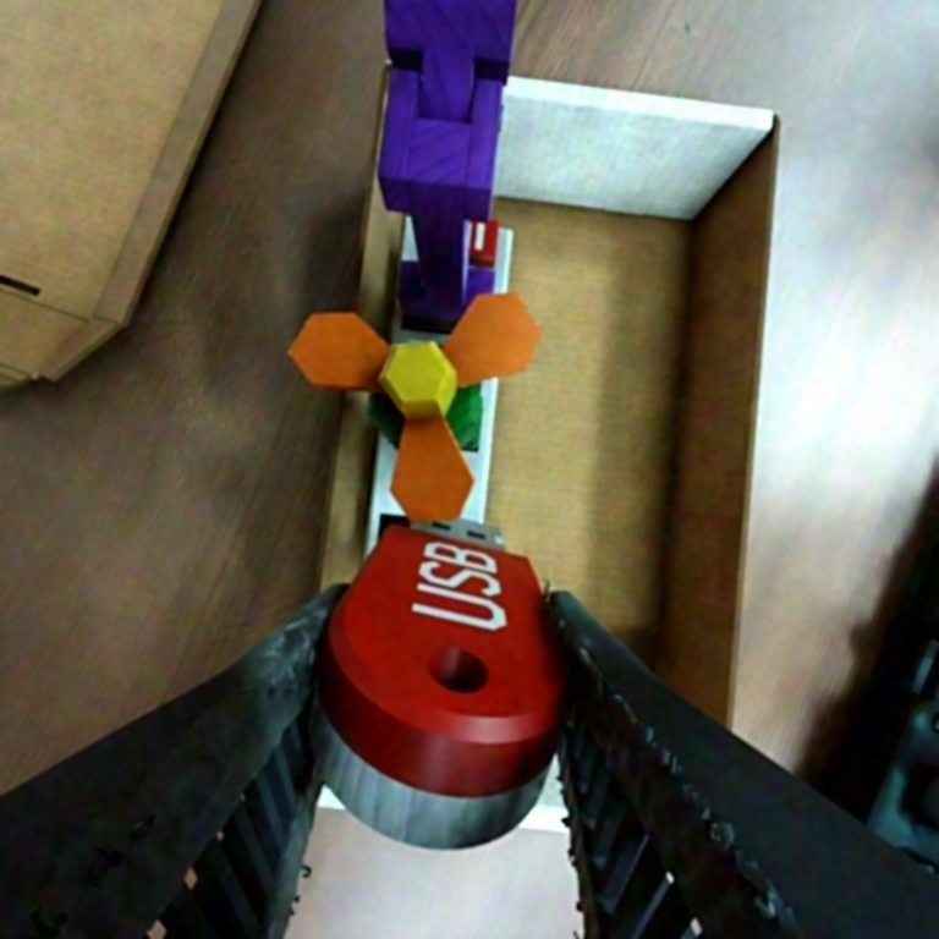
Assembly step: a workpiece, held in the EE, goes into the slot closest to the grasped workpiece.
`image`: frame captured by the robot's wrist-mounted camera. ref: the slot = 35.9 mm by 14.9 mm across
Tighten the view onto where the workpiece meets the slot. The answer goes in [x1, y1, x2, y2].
[260, 380, 660, 780]
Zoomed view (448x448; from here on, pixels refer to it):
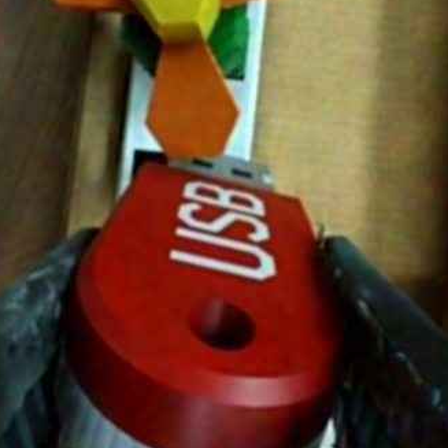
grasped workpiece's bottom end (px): (218, 168)
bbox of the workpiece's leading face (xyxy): [169, 141, 267, 195]
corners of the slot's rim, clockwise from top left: (138, 153), (231, 163), (226, 206), (133, 197)
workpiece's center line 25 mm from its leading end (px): (216, 195)
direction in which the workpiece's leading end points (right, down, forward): [-0.01, -0.17, 0.98]
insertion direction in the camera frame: [-0.02, 0.05, 1.00]
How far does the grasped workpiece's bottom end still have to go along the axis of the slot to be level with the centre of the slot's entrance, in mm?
Hard to tell when looking along the axis: probably 17 to 36 mm. A look from the side would settle it.
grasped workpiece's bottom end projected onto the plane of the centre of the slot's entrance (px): (219, 162)
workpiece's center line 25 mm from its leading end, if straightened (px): (217, 178)
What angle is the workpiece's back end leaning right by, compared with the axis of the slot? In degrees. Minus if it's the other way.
-1
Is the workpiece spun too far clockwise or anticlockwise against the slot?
clockwise
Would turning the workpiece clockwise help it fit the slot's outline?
No.
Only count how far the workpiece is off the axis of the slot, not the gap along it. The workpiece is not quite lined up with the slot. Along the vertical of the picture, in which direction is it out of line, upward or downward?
Upward
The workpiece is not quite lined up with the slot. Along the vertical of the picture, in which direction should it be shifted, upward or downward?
Downward
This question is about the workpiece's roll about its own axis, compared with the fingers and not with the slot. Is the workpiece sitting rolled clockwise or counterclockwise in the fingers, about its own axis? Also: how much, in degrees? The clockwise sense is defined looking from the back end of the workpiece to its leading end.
12 degrees clockwise
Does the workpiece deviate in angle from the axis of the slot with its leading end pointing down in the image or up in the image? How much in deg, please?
13 degrees up
